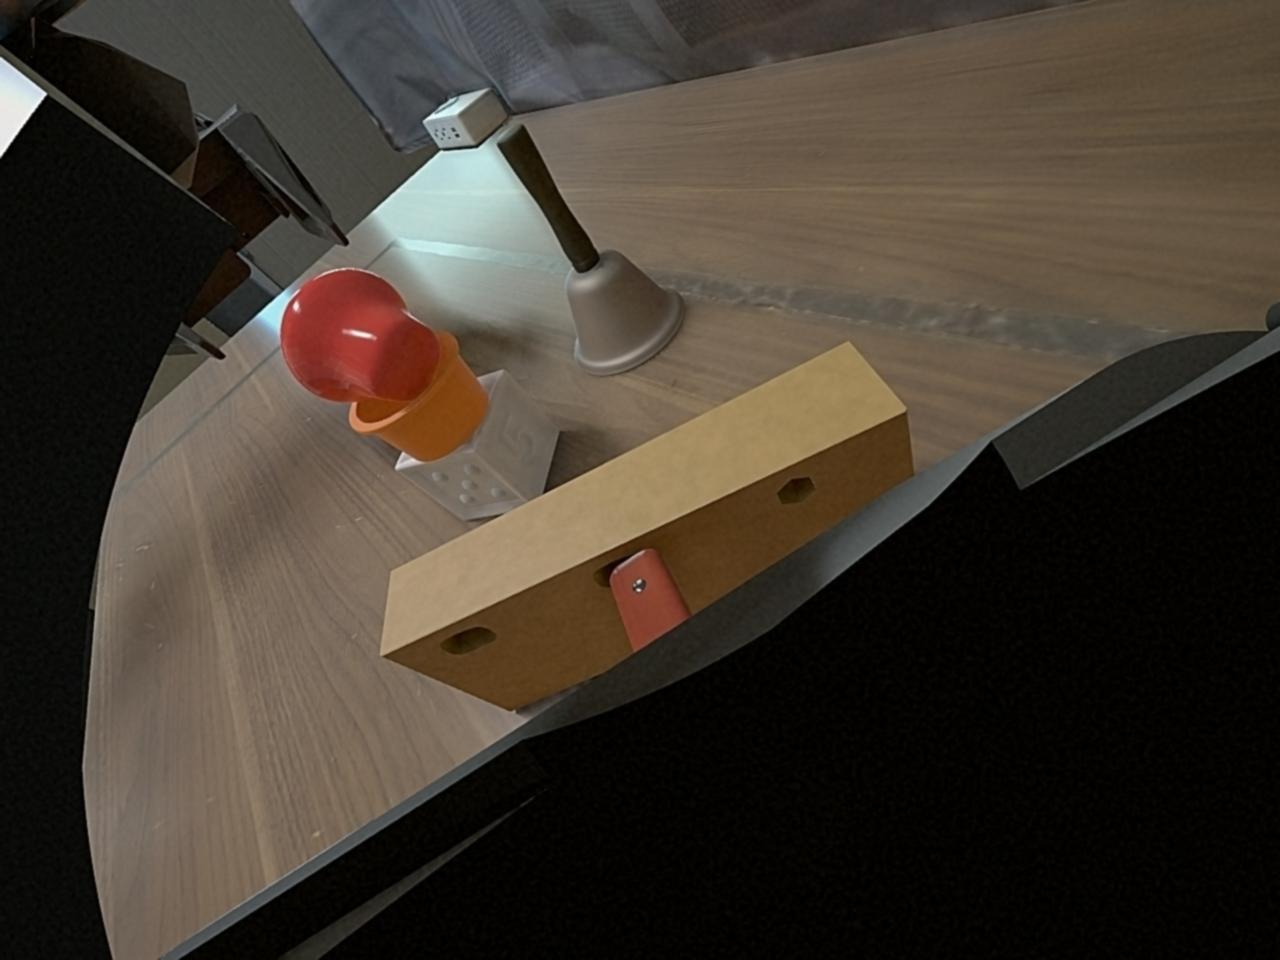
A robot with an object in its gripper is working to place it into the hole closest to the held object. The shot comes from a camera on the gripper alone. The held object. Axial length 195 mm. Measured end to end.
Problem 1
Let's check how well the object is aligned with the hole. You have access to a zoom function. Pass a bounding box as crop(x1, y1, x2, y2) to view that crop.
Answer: crop(530, 490, 730, 690)
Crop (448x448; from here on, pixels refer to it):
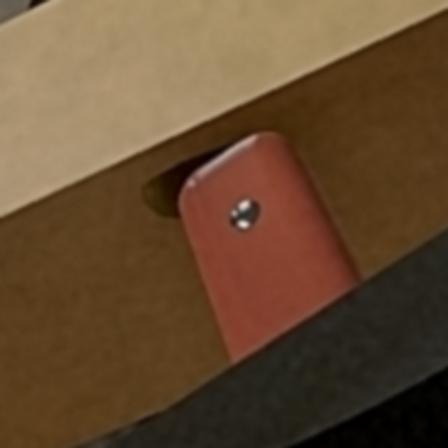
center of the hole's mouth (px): (205, 181)
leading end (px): (235, 167)
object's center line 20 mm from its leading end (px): (282, 276)
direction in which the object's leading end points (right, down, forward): [-0.28, -0.50, 0.82]
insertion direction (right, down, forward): [-0.20, -0.71, 0.68]
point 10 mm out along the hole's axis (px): (218, 244)
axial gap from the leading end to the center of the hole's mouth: 3.7 mm
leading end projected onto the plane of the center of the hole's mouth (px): (230, 144)
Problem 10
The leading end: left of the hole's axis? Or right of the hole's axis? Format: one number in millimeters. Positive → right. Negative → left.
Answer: +4.4
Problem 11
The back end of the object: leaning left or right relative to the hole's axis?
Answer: right
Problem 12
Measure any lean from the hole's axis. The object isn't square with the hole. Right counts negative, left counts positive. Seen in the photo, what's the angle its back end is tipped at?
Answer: -6°
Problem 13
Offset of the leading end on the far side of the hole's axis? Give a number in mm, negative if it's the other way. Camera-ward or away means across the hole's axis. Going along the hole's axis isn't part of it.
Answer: -7.0
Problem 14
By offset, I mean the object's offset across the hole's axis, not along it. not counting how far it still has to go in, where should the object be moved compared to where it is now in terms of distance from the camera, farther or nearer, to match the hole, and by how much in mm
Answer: farther, 7.0 mm
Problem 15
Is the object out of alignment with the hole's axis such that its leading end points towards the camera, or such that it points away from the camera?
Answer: away
